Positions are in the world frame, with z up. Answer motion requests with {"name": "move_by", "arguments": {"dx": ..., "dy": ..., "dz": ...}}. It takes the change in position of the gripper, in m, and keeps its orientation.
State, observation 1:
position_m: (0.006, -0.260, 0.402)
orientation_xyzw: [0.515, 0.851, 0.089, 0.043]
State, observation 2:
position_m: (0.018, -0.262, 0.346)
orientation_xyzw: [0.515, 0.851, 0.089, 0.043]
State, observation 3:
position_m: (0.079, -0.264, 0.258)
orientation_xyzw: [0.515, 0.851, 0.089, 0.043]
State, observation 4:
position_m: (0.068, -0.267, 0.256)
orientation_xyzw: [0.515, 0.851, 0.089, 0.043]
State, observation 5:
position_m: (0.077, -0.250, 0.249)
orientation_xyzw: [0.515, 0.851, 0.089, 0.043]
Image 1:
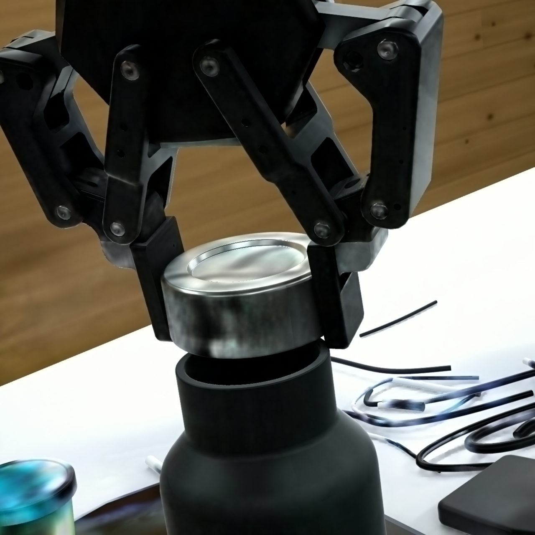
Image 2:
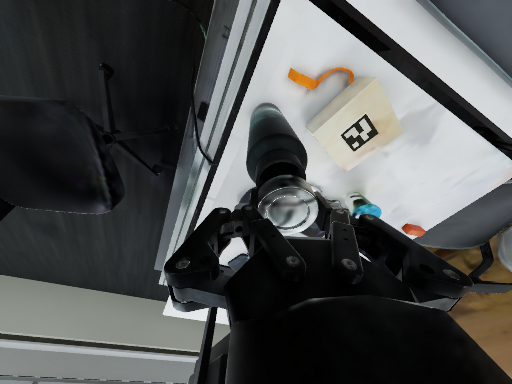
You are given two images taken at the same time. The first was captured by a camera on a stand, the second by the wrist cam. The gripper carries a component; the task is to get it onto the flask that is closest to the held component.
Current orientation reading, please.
[0.515, 0.851, 0.089, 0.043]
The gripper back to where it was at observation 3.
{"name": "move_by", "arguments": {"dx": 0.002, "dy": -0.014, "dz": 0.009}}
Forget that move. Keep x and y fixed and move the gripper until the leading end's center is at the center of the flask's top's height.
{"name": "move_by", "arguments": {"dx": 0.000, "dy": 0.000, "dz": -0.005}}
